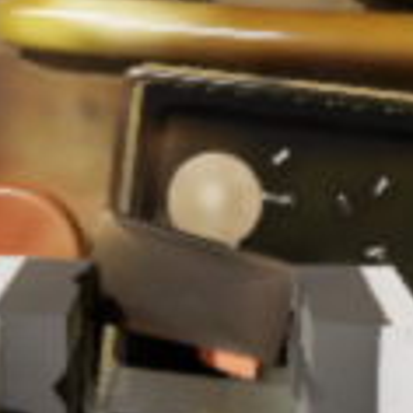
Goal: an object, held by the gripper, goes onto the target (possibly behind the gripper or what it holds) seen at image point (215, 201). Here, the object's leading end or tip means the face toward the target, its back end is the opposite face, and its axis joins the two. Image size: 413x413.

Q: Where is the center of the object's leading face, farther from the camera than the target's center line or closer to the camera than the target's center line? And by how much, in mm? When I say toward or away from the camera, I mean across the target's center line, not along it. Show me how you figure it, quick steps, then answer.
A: Leading end at x=191, y=283, target at x=215, y=201
Gap along the axis ≈ 33.4 mm
Pushed straight on, it lands at x=197, y=200
Its miss has a component of 0.6 px closer to the camera
Scale that way ≈ 4.73 px/mm
Offset = 0.6 / 4.73 = 0.1 mm
Answer: 0.1 mm closer
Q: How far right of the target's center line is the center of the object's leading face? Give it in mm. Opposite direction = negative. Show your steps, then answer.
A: Leading end at x=191, y=283, target at x=215, y=201
Gap along the axis ≈ 33.4 mm
Pushed straight on, it lands at x=197, y=200
Its miss has a component of 18.1 px left
Scale that way ≈ 4.77 px/mm
Offset = 18.1 / 4.77 = 3.8 mm
Answer: -3.8
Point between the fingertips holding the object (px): x=192, y=302
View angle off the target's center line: 21 degrees
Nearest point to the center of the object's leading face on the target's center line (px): x=217, y=284
